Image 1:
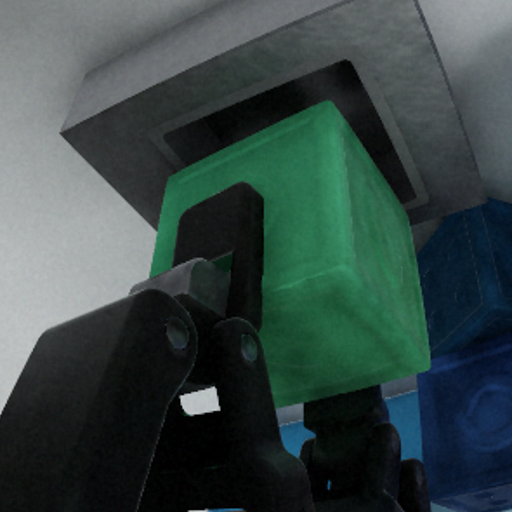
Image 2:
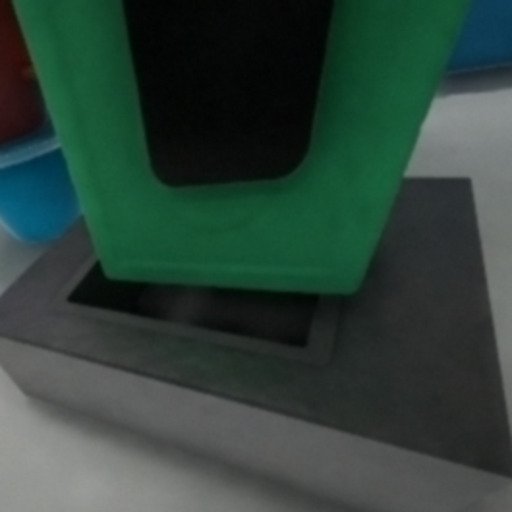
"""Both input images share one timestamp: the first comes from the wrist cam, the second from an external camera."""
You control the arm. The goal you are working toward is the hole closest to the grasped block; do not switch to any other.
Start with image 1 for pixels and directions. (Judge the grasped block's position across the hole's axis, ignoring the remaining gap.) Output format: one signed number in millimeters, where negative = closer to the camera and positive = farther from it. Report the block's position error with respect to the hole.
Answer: 9
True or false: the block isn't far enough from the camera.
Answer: False
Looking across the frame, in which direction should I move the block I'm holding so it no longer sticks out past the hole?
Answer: To the right.
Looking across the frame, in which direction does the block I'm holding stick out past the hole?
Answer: To the left.
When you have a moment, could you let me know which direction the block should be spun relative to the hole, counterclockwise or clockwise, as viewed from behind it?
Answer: Clockwise
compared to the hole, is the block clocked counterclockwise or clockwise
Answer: counterclockwise
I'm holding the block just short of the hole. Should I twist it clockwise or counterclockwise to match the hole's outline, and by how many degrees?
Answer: Clockwise, 4.5 degrees.
